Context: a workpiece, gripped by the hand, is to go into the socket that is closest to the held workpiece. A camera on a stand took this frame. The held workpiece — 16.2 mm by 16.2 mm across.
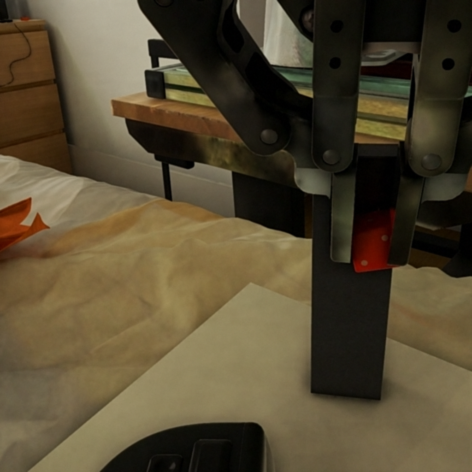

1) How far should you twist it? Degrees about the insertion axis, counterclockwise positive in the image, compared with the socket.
-13

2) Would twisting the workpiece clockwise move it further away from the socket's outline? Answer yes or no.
No

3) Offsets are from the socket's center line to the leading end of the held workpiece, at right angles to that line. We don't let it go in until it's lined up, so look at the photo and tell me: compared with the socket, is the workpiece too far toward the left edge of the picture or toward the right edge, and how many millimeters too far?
Toward the right edge, 7.7 mm

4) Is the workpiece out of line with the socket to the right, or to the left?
right

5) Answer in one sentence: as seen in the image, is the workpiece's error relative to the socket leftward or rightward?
Its error is rightward.

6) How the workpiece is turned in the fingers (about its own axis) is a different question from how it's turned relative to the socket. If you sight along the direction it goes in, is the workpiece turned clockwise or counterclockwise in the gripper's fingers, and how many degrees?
Counterclockwise, 15 degrees

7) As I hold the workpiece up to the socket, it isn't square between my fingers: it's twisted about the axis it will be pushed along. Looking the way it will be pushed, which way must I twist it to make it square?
Clockwise
